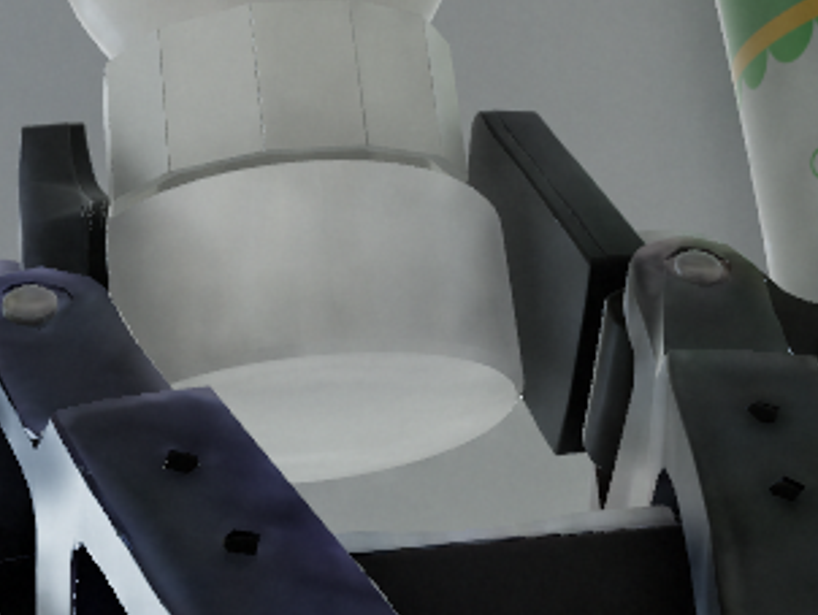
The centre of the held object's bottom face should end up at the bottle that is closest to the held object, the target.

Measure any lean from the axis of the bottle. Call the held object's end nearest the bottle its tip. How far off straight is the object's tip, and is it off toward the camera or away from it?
10°, away from the camera
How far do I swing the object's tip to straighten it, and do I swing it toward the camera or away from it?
10°, toward the camera
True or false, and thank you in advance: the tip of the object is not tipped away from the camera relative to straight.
False
